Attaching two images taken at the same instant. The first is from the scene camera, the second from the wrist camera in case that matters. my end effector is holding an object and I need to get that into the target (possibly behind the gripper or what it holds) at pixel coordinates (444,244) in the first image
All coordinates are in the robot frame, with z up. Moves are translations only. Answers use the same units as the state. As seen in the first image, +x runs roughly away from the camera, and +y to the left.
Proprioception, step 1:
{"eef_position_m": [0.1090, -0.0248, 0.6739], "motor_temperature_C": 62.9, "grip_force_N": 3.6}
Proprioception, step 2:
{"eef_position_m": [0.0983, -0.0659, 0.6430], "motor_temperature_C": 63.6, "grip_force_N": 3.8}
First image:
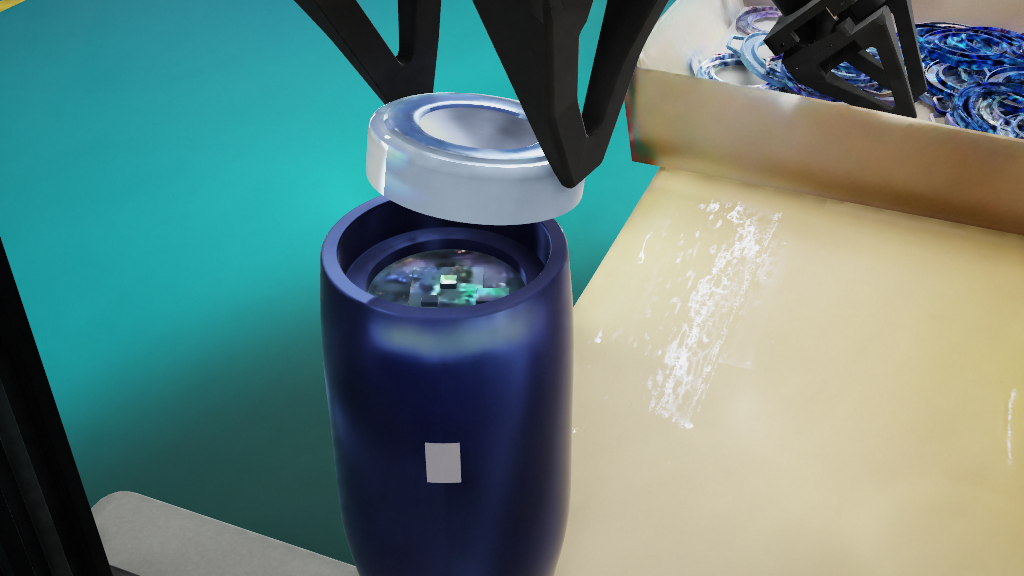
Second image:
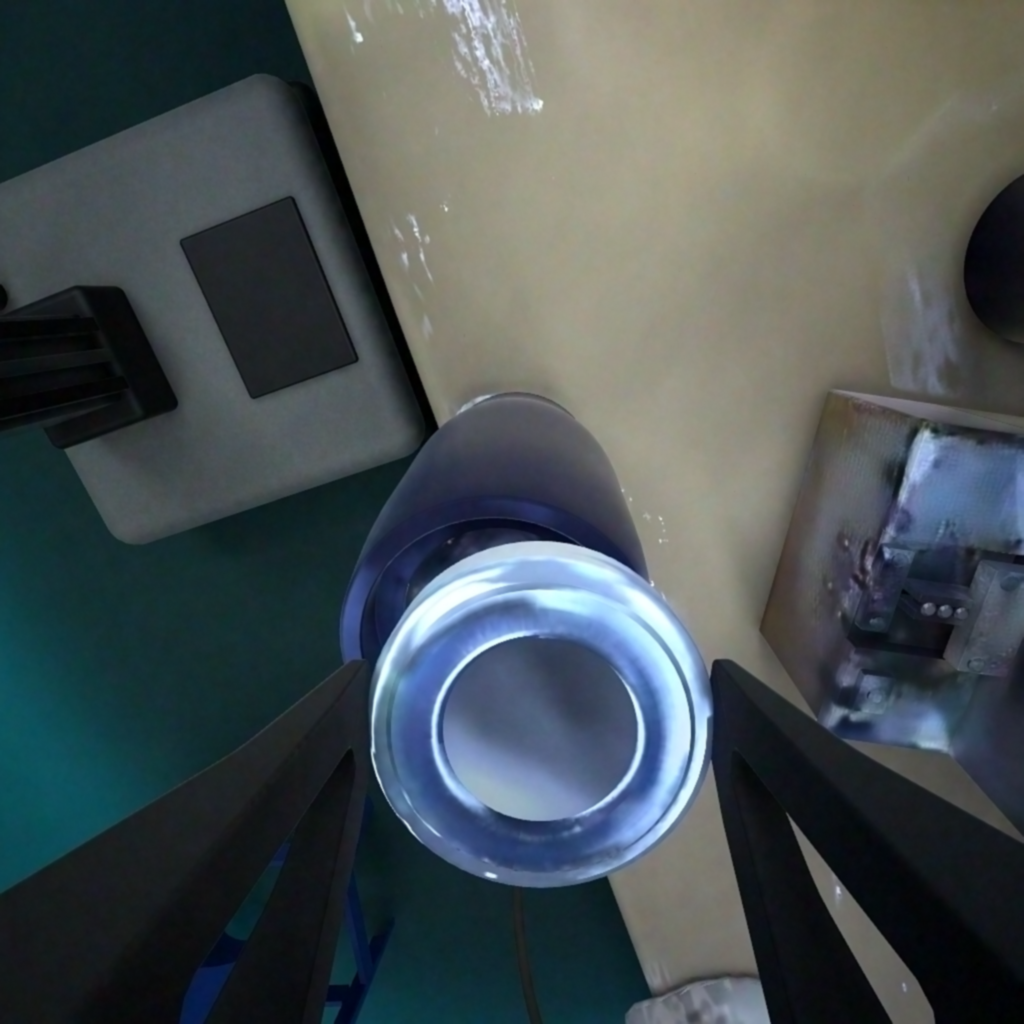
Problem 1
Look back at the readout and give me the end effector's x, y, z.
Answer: [0.0983, -0.0659, 0.6430]

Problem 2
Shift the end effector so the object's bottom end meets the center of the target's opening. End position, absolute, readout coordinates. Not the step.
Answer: [0.1030, -0.0571, 0.6189]
